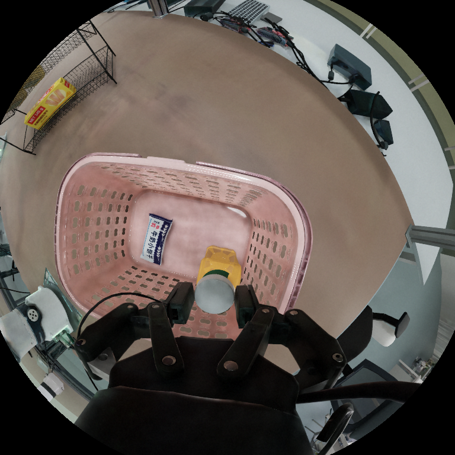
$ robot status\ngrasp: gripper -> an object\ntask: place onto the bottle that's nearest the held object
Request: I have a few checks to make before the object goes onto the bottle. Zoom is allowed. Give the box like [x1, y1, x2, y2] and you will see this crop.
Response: [160, 250, 260, 350]
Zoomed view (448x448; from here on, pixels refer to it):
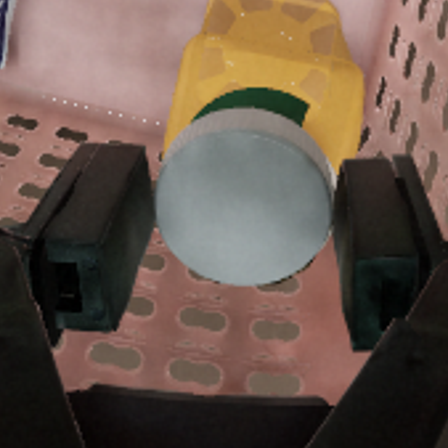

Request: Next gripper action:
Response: Shift the object 3.0 mm right and 12.2 mm away from the camera. Then guide it straight on.
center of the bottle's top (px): (254, 228)
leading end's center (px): (245, 188)
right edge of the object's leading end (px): (331, 195)
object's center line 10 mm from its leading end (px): (242, 207)
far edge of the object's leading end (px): (239, 261)
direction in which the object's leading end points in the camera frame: [-0.02, -0.05, 1.00]
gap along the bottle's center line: 3.2 mm
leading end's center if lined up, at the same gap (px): (254, 235)
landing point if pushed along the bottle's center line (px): (245, 182)
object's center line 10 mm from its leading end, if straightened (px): (243, 208)
